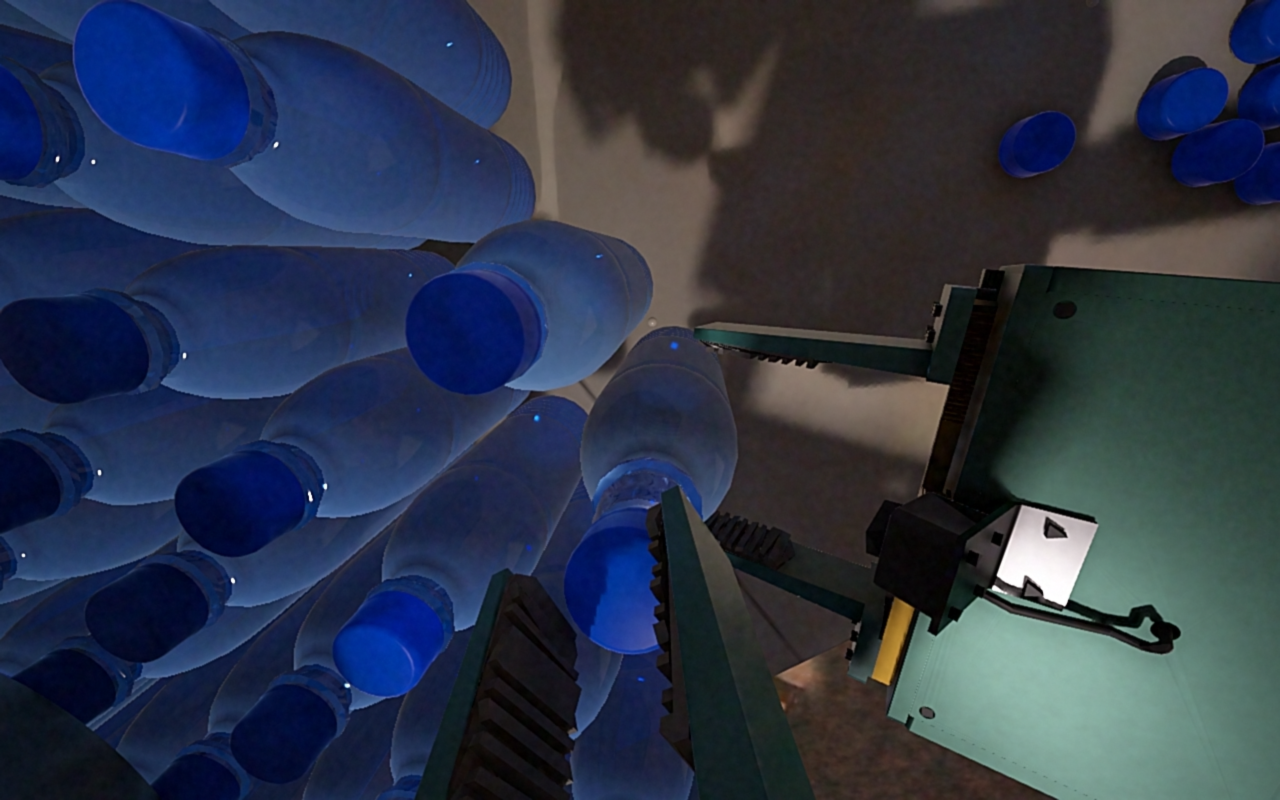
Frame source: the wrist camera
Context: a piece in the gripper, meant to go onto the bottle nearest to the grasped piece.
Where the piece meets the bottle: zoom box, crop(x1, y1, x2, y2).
crop(500, 460, 740, 700)
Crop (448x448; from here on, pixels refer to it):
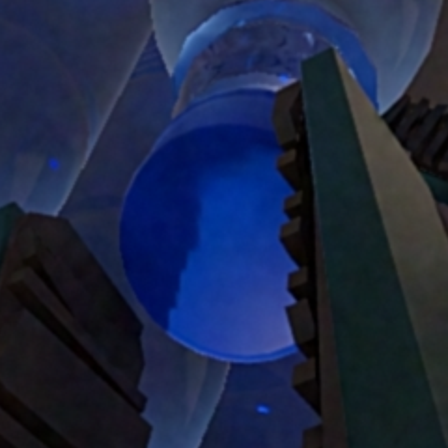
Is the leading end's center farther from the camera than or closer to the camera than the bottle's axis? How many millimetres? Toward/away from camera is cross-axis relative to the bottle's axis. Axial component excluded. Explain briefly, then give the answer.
Leading end at (255, 198), bottle at (263, 154)
Gap along the axis ≈ 5.6 mm
Pushed straight on, it lands at (259, 173)
Its miss has a component of 19.2 px farther from the camera
Scale that way ≈ 6.49 px/mm
Offset = 19.2 / 6.49 = 3.0 mm
=> Farther, 3.0 mm
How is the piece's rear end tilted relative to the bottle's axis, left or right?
Left
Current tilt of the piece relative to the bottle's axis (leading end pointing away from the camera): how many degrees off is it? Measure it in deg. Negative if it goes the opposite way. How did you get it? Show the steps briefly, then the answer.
Leading end at (255, 198)
10 mm back along its center line: (239, 235)
If it were straight, that would be at (245, 250)
The difference has a component of 12.2 px closer to the camera
At about 7.16 px/mm, that's 12.2 / 7.16 = 1.7 mm
Its rear end leans asin(1.7 / 10) = 10° that way, so its leading end points farther from the camera
=> +10
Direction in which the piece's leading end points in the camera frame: [0.18, -0.09, 0.98]
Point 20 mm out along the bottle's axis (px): (244, 254)
